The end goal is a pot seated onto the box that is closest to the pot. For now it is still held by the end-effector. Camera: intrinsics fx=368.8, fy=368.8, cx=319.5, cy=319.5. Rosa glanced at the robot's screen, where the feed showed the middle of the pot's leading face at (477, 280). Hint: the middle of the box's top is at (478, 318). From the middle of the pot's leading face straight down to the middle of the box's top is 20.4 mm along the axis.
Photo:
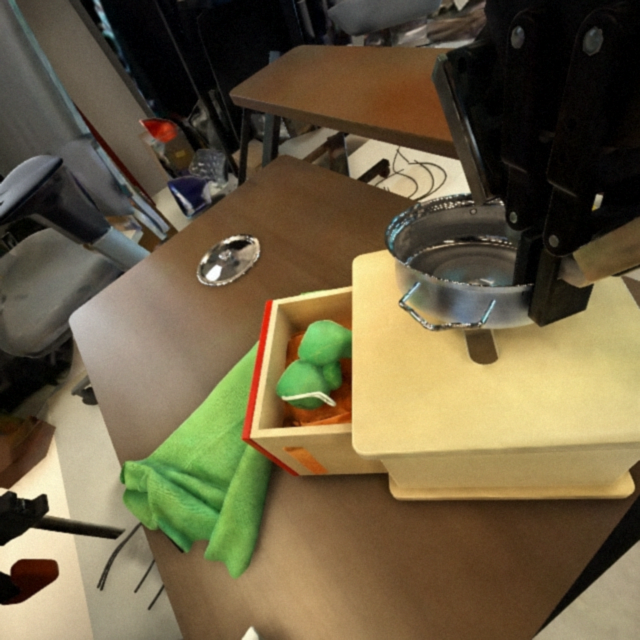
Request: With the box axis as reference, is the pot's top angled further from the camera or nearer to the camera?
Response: Further
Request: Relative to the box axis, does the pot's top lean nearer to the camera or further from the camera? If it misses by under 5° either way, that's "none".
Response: Further
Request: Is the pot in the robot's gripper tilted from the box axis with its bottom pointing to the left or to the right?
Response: Left
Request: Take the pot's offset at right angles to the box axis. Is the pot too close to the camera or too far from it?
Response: Too far
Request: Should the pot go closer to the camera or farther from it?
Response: Closer
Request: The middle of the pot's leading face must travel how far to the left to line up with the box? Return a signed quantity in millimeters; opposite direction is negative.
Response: -0.3
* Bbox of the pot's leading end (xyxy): [399, 242, 567, 330]
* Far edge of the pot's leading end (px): (475, 242)
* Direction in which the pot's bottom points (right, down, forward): [0.15, 0.77, 0.62]
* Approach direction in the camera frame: [0.32, 0.58, 0.75]
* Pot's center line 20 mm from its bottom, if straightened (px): (477, 254)
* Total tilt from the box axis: 17°
